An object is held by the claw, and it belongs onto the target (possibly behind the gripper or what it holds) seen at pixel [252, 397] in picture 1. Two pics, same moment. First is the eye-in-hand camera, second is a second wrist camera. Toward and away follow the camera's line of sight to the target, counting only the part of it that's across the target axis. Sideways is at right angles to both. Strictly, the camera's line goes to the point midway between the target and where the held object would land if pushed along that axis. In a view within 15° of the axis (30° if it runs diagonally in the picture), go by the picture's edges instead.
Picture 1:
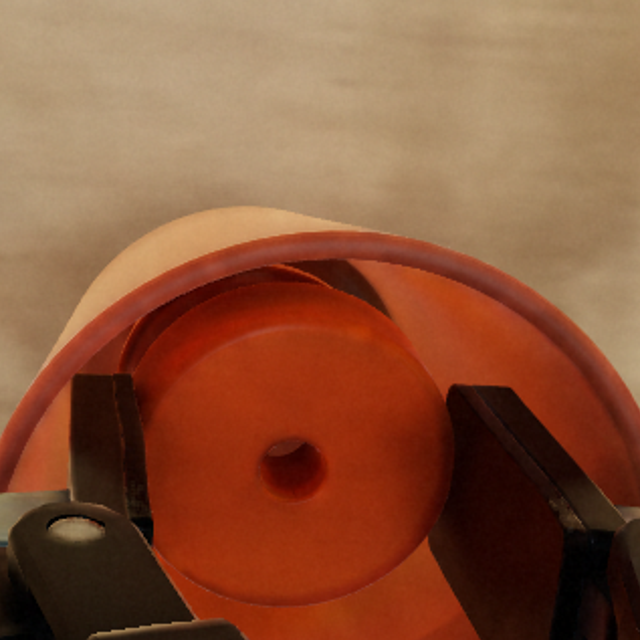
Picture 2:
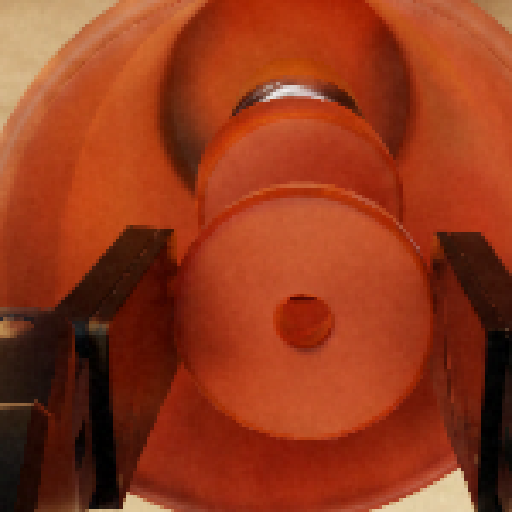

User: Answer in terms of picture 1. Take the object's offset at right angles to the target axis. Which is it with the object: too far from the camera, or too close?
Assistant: Too close to the camera, 4 mm.
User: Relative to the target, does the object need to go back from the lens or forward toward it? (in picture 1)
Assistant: Back from the lens, 4 mm.
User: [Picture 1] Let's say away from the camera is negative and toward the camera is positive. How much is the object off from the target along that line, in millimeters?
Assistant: +4 mm
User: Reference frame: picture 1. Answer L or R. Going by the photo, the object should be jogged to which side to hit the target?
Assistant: L
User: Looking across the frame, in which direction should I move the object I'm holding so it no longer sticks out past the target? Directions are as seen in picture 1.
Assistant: To the left.
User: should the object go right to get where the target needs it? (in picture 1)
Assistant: no
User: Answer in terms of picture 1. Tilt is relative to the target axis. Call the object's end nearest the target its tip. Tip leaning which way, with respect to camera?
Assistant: Toward the camera.
